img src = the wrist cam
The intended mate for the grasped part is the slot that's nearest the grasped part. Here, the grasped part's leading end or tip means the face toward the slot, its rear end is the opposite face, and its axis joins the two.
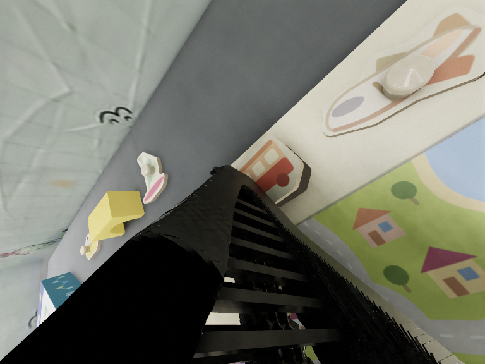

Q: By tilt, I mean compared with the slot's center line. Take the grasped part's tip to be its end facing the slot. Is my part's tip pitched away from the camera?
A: No.
